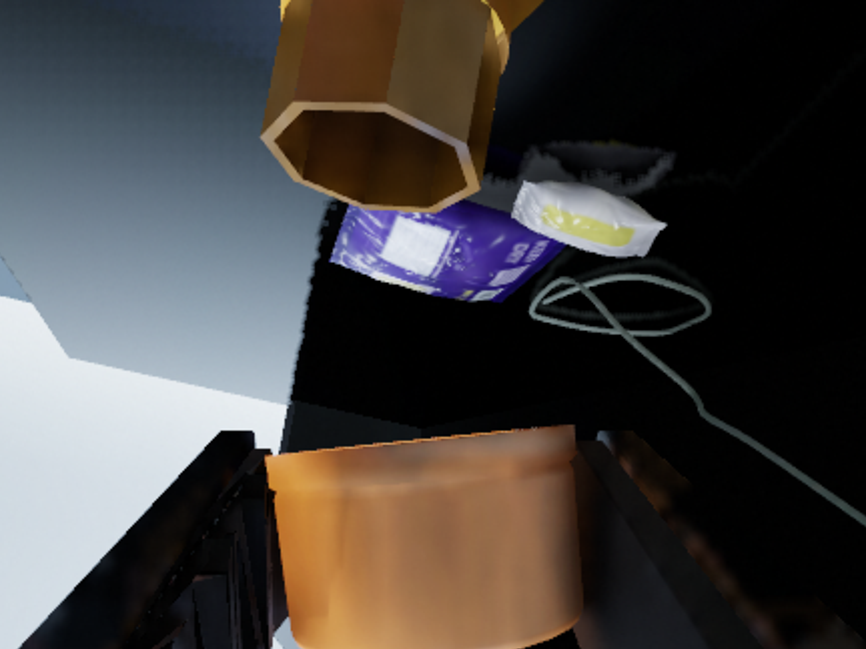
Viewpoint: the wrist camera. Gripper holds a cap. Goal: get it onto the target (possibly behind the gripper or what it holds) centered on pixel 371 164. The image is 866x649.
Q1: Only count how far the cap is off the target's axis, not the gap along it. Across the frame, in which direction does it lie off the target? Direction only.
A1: right
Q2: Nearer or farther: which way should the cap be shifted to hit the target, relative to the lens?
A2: Farther
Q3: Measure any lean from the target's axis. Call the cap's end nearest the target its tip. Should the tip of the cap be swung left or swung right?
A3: It should be swung right.
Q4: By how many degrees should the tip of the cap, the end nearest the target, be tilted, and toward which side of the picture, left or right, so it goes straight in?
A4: 16.3° to the right
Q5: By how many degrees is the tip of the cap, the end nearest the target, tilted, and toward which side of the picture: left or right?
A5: 16.3° to the left
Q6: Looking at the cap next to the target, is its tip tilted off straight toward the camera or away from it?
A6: Its tip is tilted off toward the camera.
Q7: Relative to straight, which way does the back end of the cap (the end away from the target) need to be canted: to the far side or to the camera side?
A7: Camera side
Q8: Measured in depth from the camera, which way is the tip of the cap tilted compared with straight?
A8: Toward the camera
